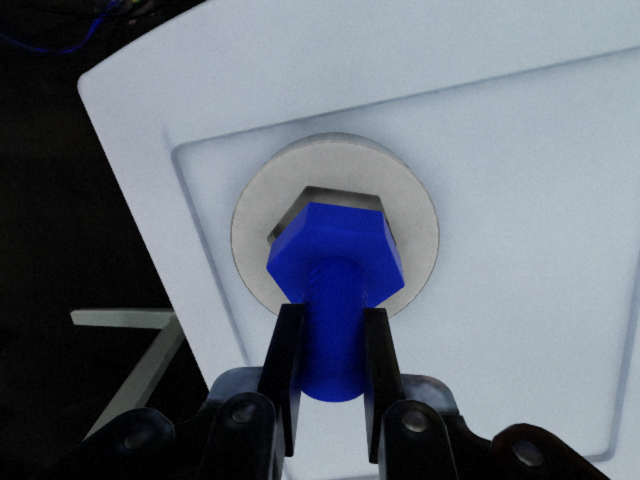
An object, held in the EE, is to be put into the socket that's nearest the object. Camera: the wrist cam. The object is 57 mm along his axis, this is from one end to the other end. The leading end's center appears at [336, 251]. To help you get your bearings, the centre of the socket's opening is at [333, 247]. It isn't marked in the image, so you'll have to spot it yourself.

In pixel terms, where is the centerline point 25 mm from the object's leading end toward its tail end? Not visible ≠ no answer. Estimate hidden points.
[334, 300]

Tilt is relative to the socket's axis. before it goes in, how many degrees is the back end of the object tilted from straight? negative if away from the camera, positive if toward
-17°

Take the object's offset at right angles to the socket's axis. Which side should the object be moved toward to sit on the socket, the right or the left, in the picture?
left

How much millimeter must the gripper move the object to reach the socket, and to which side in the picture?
1.3 mm to the left

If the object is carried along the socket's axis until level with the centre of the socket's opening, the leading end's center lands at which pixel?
[336, 242]

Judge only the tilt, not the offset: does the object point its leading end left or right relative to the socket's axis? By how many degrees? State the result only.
1° right

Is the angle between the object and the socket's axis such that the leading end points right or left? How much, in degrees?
1° right

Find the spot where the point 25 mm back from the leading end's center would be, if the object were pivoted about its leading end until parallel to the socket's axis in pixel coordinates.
[336, 283]

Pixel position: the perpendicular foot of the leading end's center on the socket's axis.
[333, 257]

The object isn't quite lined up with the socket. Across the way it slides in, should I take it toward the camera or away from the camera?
away

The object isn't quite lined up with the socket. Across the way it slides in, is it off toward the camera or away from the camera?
toward

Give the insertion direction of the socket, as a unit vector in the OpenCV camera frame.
[0.04, -0.40, 0.92]
